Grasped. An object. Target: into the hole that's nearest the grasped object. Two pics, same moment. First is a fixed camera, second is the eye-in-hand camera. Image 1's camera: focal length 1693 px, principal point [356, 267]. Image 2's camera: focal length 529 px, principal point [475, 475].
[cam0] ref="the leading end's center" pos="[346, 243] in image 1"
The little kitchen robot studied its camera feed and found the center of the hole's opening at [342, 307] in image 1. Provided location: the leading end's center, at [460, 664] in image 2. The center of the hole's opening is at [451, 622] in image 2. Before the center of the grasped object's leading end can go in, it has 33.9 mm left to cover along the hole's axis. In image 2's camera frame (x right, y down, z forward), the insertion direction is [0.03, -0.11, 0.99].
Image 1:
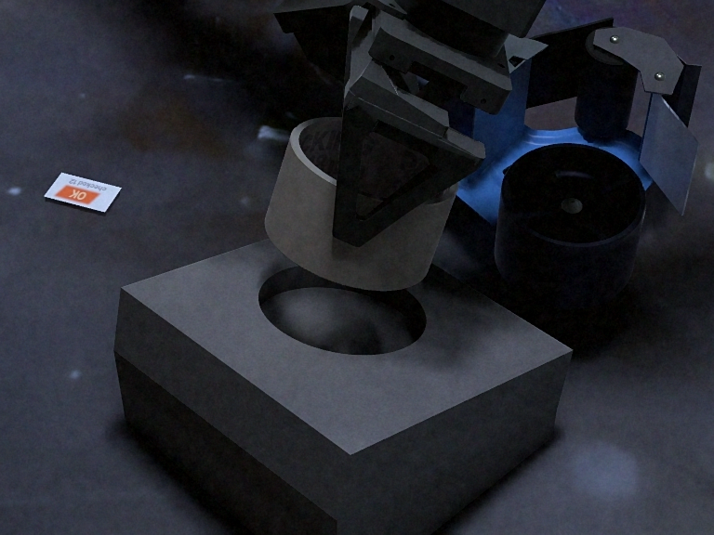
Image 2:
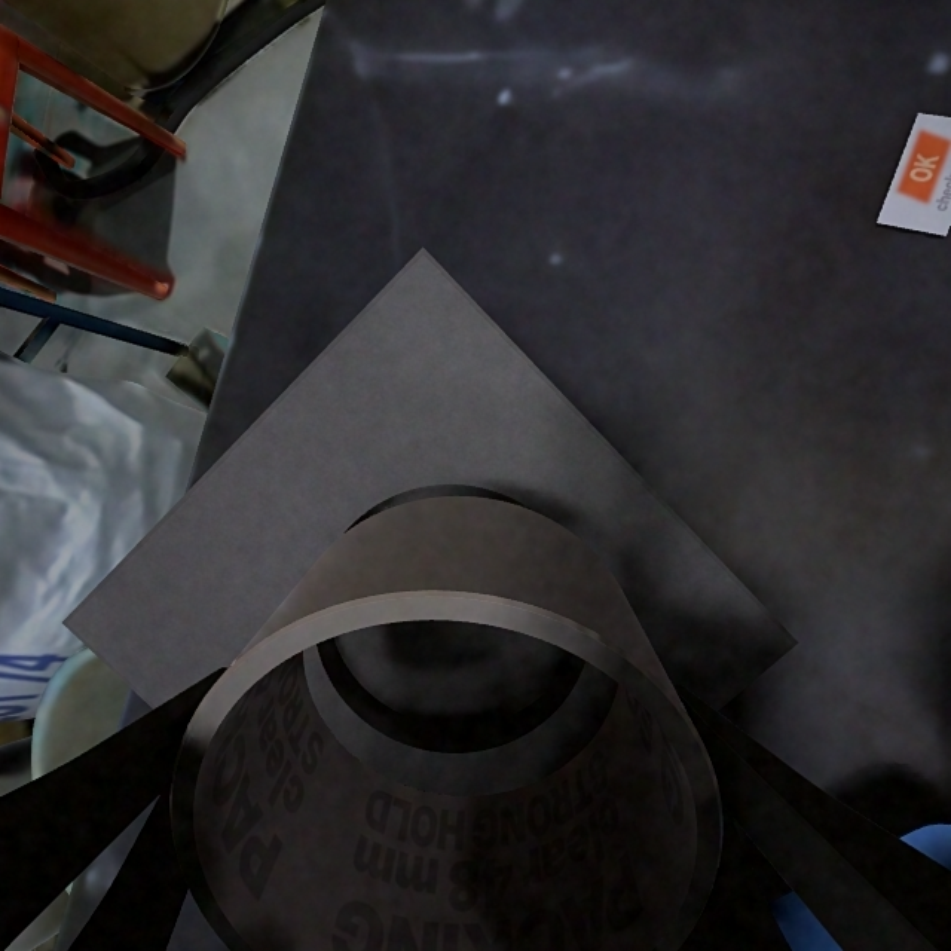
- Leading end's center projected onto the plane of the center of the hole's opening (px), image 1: [336, 301]
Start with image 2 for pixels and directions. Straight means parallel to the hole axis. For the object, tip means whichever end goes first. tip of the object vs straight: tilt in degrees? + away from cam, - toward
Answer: -7°
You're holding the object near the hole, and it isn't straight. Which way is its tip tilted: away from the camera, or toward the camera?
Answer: toward
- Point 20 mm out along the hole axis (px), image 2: [445, 651]
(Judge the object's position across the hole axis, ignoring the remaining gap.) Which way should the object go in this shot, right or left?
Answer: It should go left.
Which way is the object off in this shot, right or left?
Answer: It's off to the right.
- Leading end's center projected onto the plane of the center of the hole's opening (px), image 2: [467, 612]
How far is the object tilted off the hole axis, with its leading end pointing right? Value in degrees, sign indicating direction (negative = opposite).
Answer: -1
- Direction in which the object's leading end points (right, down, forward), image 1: [-0.29, 0.83, 0.47]
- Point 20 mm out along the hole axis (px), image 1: [349, 273]
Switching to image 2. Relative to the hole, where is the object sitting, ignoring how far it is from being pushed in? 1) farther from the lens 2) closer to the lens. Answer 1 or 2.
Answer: 2
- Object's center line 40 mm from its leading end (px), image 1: [370, 173]
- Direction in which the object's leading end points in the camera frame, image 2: [0.03, -0.23, 0.97]
